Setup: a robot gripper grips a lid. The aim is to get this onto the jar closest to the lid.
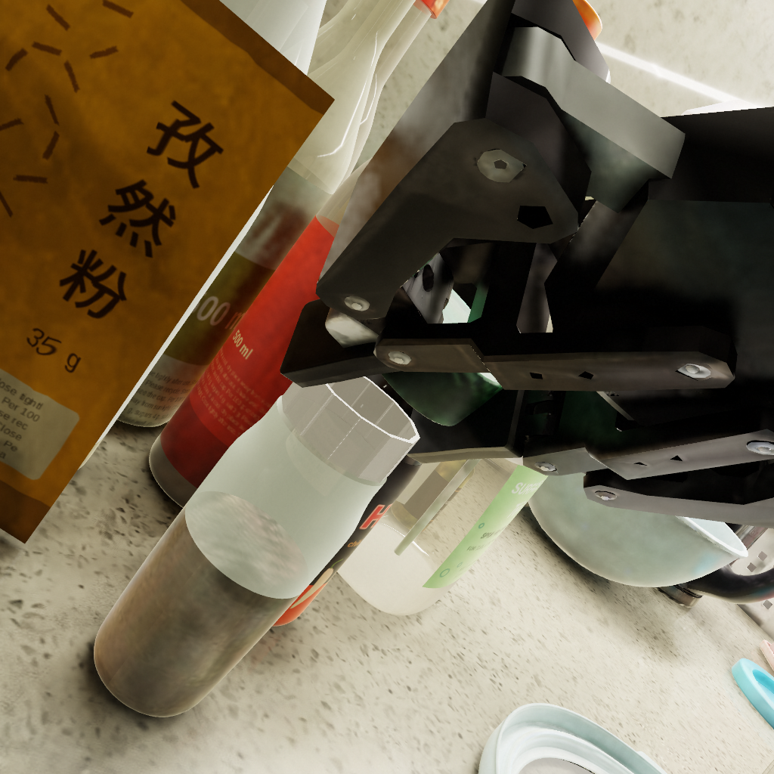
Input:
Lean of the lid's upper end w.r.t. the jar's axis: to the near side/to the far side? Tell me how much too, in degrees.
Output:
near side, 9°
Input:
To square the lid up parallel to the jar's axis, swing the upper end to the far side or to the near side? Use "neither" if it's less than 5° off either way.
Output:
far side
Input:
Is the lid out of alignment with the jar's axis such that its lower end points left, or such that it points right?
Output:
left
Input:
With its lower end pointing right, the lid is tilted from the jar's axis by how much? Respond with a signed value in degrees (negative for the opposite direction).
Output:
-11
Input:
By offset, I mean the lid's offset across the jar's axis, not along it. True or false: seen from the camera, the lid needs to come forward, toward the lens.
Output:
False
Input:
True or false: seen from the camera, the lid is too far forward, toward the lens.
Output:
True
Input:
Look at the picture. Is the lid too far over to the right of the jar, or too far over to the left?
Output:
right
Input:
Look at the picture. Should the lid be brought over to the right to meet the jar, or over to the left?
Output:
left
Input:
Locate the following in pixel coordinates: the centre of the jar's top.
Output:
(366, 397)
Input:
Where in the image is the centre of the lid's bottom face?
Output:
(406, 361)
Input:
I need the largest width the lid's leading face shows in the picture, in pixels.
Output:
161 px
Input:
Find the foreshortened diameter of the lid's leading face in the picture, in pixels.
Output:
55 px
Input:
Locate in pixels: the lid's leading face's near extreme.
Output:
(385, 383)
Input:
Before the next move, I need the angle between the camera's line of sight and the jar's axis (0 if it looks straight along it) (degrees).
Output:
75°
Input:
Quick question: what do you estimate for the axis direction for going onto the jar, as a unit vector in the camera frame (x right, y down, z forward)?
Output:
[-0.61, 0.76, 0.23]
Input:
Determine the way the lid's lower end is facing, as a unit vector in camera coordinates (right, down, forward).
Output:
[-0.71, 0.59, 0.38]
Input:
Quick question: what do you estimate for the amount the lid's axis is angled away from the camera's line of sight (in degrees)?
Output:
70°
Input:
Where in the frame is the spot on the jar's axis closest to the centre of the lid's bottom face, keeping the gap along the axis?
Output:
(401, 354)
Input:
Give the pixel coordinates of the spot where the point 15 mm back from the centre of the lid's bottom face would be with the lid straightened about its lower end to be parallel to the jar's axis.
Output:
(442, 316)
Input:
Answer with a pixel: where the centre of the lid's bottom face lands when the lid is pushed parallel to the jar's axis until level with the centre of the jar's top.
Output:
(371, 404)
